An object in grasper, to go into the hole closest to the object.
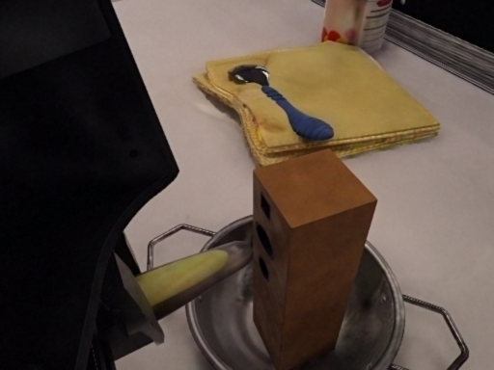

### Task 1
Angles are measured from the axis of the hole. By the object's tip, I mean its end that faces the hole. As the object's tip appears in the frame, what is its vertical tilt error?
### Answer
Tip tilted up
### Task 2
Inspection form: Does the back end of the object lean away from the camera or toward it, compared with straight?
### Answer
The back end leans 4° away from the camera.
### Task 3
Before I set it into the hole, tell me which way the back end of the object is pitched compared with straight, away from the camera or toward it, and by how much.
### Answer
Away from the camera by 4°
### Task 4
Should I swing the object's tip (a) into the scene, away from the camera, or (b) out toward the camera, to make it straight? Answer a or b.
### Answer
a
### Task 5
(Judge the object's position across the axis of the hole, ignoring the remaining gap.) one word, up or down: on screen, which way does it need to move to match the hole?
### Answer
up
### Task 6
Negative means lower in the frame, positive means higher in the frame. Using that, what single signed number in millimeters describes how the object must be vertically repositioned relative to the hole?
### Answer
+1 mm
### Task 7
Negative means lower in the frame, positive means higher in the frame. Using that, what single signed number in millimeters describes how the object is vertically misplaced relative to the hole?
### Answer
-1 mm
